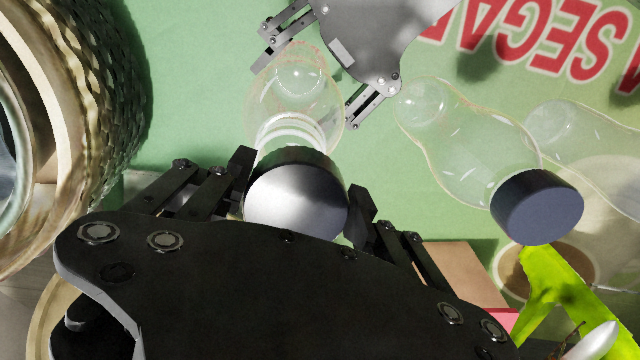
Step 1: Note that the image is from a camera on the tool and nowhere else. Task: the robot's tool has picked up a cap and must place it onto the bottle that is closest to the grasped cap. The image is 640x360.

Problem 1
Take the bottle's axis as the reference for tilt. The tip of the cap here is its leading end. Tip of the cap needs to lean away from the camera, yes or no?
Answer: No
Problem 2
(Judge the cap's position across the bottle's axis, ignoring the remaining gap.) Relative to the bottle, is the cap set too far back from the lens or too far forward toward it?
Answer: Too far back from the lens, 3.6 mm.
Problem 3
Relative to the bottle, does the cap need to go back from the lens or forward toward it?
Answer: Forward toward the lens, 3.6 mm.
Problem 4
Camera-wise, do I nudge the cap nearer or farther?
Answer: nearer
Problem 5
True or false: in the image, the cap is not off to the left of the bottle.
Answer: True
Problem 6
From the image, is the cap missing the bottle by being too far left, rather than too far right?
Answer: No
